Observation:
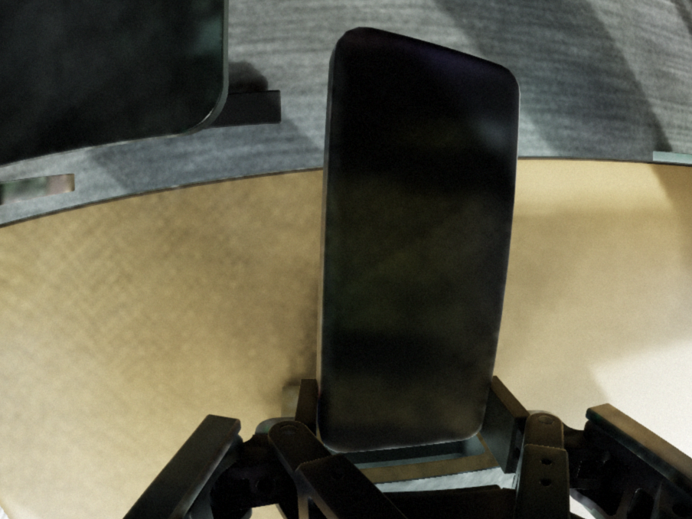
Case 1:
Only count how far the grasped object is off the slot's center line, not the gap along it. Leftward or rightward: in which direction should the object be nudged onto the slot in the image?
Rightward

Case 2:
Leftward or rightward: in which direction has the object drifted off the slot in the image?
Leftward

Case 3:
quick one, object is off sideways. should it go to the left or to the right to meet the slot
to the right

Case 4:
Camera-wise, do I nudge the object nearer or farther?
farther

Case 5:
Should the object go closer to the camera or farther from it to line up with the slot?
Farther

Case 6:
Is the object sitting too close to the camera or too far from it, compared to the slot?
Too close
